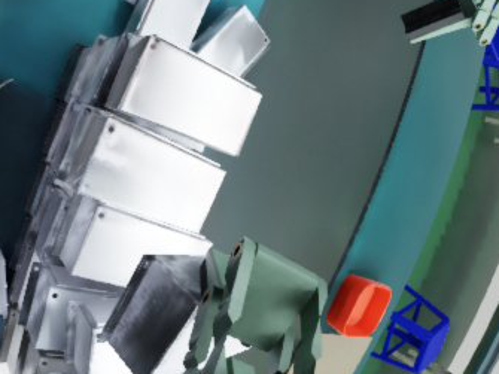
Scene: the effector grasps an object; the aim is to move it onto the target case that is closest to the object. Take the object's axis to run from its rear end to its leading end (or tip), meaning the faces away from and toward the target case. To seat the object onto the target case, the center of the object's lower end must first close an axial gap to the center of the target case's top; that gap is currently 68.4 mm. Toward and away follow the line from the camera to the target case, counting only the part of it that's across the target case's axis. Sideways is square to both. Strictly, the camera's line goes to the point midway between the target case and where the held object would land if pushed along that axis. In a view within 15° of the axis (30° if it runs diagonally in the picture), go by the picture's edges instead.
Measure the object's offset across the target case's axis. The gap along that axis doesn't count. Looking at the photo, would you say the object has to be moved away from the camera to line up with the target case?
Yes
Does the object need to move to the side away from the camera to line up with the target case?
Yes
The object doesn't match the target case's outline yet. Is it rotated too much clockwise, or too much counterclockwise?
It's rotated too much counterclockwise.
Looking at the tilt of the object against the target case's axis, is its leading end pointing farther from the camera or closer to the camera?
closer
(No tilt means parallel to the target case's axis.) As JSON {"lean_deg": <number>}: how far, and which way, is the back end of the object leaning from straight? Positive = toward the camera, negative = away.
{"lean_deg": -21.7}
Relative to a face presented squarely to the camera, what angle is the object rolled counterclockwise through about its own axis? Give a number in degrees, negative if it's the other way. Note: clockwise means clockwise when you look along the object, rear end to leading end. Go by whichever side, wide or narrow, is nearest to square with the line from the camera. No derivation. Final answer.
+28.0
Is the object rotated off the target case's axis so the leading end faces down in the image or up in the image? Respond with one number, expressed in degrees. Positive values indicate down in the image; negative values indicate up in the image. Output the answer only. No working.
-2.2
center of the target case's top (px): (146, 258)
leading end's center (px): (191, 294)
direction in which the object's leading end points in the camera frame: [-0.64, -0.55, 0.54]
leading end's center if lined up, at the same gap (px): (197, 305)
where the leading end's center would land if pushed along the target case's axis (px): (140, 248)
